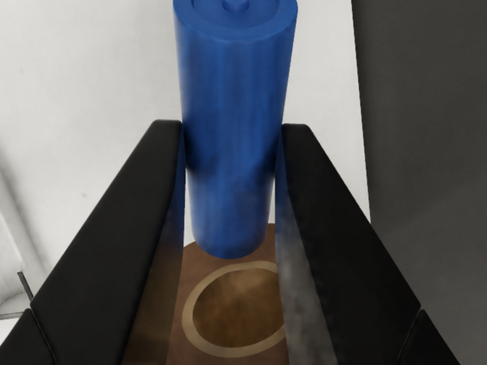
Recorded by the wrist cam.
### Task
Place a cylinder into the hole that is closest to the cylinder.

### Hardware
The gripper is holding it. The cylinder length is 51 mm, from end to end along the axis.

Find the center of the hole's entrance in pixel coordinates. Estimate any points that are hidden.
(242, 304)

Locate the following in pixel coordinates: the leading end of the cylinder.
(229, 229)

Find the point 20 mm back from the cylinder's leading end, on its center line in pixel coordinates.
(231, 165)

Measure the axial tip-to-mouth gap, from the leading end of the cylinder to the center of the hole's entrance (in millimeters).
12.5

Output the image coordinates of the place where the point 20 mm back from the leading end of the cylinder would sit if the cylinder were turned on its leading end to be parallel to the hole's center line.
(202, 143)

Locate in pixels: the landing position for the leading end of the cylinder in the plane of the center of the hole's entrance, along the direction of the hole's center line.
(243, 273)

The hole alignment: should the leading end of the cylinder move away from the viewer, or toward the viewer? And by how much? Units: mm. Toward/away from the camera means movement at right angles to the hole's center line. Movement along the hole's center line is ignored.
8.8 mm toward

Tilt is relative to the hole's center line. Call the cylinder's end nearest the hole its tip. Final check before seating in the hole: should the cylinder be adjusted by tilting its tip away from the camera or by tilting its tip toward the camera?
It should be adjusted by tilting its tip 21° toward the camera.

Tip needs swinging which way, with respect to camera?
Toward the camera.

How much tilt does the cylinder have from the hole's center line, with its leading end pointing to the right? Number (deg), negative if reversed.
-10

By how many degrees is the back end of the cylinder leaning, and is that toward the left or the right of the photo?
10°, toward the right.
